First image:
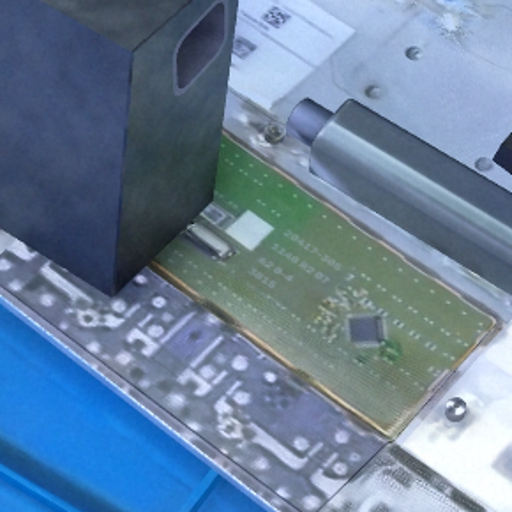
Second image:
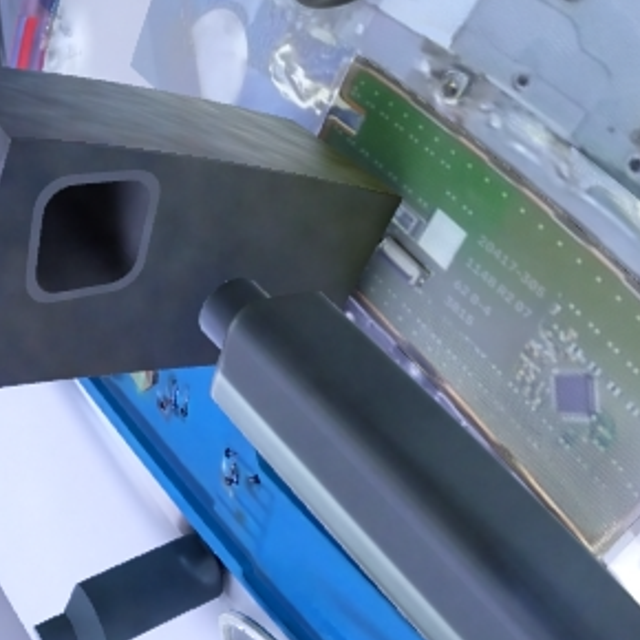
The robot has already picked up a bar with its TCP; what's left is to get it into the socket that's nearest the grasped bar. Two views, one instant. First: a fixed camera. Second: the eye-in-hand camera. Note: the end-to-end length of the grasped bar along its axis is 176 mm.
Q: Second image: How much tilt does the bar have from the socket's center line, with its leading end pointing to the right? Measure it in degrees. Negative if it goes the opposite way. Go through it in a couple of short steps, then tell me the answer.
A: Leading end at [228, 305]
50 mm back along its center line: [479, 566]
If it were straight, that would be at [476, 564]
The difference has a component of 1.4 px to the right
At about 9.02 px/mm, that's 1.4 / 9.02 = 0.2 mm
Its tail end leans asin(0.2 / 50) = 0° that way
Final answer: 0
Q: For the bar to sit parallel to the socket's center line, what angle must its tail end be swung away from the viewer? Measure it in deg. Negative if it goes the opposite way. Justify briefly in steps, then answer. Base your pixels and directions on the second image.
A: If it were straight, the bar would be seen about 49° from end-on
It's seen about 51° from end-on
Its tail end leans 51 - 49 = 2° away from the viewer, so its leading end points toward the viewer
Final answer: -2
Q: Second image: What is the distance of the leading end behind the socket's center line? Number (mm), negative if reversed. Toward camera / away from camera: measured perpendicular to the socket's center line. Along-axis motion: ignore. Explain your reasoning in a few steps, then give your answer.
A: The second image: leading end at [228, 305], socket at [92, 236]
The first image: leading end at [296, 115], socket at [200, 45]
Let g be the gap along the axis, d the offset away from the second image's camera, and s the offset to the right in the second image
s ≈ 7.5 mm
In the second image it looks 19.7 mm out along the axis: 0.62 g + 0.79 d - 0.04 s = 19.7
In the first image it looks 27.5 mm out along the axis: 0.92 g + 0.08 d + 0.37 s = 27.5
Solving: g = 26.5 mm, d = 4.5 mm
Final answer: 4.5
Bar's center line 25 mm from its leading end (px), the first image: [385, 168]
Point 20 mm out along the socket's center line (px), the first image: [270, 84]
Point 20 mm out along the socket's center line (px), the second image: [149, 302]
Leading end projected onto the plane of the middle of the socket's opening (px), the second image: [144, 220]
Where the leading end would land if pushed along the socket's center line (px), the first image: [206, 64]
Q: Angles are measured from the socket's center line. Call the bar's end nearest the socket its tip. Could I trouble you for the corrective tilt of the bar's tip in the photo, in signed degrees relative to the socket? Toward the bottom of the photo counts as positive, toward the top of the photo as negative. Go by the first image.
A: +2°
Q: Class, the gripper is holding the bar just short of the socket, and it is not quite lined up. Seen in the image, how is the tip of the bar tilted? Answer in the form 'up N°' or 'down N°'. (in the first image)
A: up 2°
